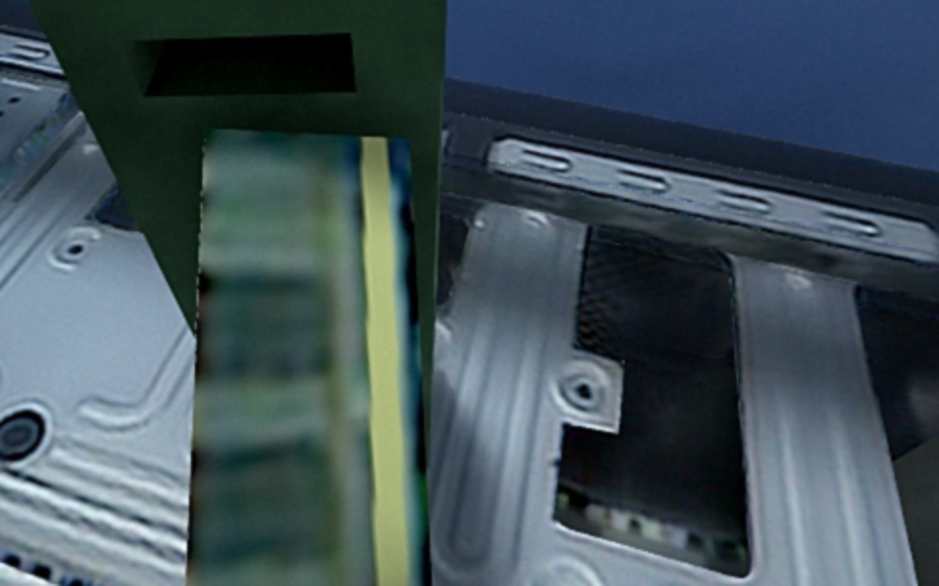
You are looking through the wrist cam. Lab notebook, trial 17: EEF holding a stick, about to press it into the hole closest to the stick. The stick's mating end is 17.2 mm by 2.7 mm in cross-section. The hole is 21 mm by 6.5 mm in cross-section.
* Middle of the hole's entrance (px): (241,67)
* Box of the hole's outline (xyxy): [120, 33, 356, 97]
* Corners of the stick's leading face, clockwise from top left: (205,125), (409,139), (400,150), (204,138)
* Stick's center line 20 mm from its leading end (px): (311,383)
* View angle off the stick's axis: 68°
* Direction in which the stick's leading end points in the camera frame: [-0.03, -0.96, 0.27]
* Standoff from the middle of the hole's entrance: 0.9 cm
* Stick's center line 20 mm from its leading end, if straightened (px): (277,349)
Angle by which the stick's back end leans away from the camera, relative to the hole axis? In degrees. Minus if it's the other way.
24
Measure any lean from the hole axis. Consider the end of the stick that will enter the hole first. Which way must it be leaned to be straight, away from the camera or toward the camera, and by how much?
Away from the camera, 24°
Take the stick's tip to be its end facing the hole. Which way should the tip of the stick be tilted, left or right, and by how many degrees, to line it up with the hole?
Right, 11 degrees
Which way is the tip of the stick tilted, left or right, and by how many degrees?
Left, 11 degrees
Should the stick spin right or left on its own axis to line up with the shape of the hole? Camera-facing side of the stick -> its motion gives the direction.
Left
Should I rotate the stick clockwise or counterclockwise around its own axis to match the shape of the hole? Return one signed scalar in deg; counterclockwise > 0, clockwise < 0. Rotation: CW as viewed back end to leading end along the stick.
18
